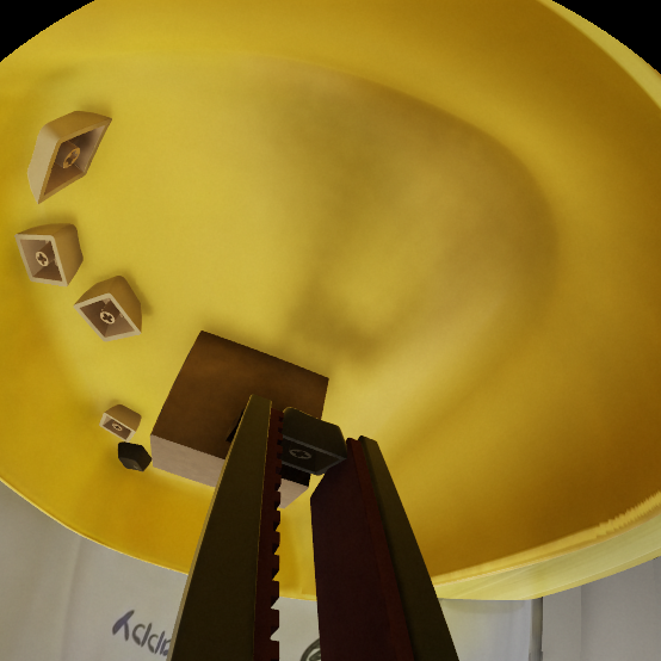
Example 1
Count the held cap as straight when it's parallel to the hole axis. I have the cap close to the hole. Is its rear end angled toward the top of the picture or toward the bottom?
Bottom
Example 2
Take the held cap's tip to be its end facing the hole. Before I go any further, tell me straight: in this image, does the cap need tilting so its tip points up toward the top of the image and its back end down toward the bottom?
No
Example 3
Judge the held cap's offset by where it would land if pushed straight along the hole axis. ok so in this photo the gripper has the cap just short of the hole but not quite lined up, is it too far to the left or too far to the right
too far to the right
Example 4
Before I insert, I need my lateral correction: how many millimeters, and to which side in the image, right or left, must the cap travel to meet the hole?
7 mm, left
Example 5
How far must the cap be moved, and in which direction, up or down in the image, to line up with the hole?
5 mm up
